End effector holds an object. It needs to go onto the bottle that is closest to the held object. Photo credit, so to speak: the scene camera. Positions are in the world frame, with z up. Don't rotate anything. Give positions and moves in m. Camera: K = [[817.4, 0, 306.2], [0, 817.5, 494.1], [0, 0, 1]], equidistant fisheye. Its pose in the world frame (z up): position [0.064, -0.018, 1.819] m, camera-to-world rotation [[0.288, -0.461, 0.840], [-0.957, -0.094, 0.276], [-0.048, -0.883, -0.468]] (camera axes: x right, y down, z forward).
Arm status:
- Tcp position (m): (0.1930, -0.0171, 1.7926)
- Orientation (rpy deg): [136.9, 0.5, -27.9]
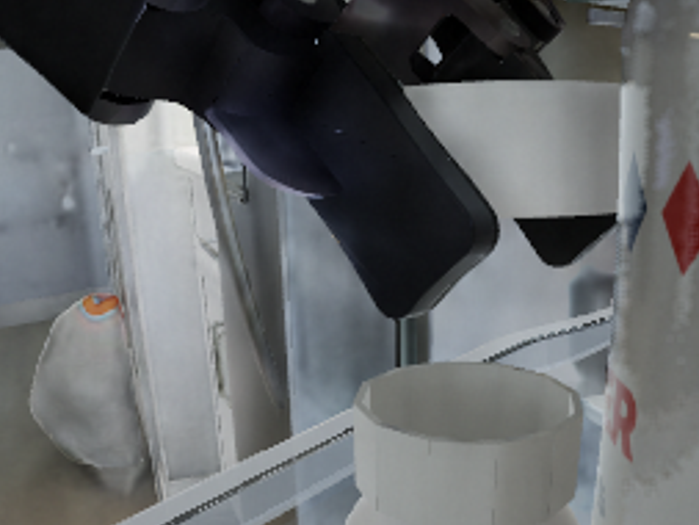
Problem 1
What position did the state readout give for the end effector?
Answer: (0.1930, -0.0171, 1.7926)
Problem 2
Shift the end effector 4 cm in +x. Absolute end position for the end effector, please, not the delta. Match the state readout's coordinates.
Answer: (0.2330, -0.0171, 1.7926)
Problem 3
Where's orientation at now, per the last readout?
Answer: [136.9, 0.5, -27.9]
